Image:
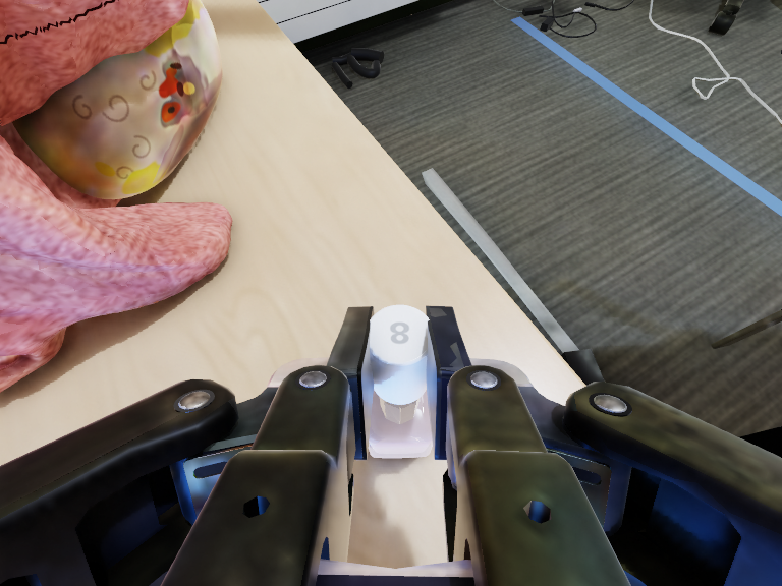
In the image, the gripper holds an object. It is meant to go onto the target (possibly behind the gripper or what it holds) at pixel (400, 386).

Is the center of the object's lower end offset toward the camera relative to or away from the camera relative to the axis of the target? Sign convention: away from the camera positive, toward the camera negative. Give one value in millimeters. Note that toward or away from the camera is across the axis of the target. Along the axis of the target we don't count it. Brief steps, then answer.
Bottom at (400,376), target at (400,386)
Gap along the axis ≈ 4.1 mm
Pushed straight on, it lands at (400,379)
Its miss has a component of 7.0 px away from the camera
Scale that way ≈ 3.16 px/mm
Offset = 7.0 / 3.16 = 2.2 mm
Final answer: +2.2
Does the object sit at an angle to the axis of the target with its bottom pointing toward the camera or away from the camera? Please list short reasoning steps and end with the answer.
If it were straight, the object would be seen about 17° from end-on
It's seen about 22° from end-on
Its back end leans 22 - 17 = 5° away from the camera, so its bottom points toward the camera
Final answer: Toward
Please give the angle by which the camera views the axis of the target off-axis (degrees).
15
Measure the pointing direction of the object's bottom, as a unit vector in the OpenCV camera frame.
[0.02, 0.56, 0.83]
